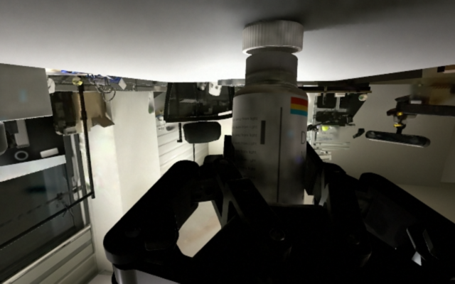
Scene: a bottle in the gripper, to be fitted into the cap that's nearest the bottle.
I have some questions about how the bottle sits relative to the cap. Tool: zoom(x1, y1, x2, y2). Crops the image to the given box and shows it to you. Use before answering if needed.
zoom(160, 0, 390, 230)
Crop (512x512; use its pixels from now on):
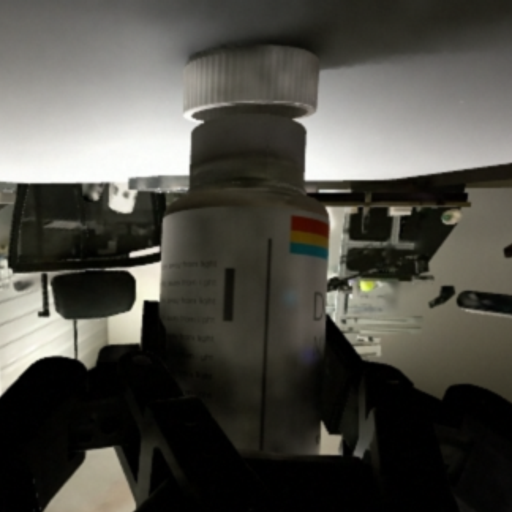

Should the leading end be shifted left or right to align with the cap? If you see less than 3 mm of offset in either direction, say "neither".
neither

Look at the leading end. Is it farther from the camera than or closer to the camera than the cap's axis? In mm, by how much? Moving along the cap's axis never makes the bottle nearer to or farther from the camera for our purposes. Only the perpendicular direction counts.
Unclear from this view: probably between 7.0 mm closer and 6.0 mm farther. A closer look or another angle would help.

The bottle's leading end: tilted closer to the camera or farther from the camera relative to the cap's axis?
Farther

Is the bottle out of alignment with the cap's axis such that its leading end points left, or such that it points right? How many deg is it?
0 deg
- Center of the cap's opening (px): [248, 114]
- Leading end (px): [247, 135]
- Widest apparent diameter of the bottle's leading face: 115 px
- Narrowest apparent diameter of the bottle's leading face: 39 px
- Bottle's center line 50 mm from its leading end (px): [240, 297]
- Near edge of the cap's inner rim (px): [248, 104]
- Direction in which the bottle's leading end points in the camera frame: [0.04, -1.00, -0.01]
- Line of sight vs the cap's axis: 81 deg
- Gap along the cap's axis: 6.0 mm
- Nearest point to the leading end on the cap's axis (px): [247, 135]
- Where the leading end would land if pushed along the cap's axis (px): [248, 114]
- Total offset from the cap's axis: 0.0 mm
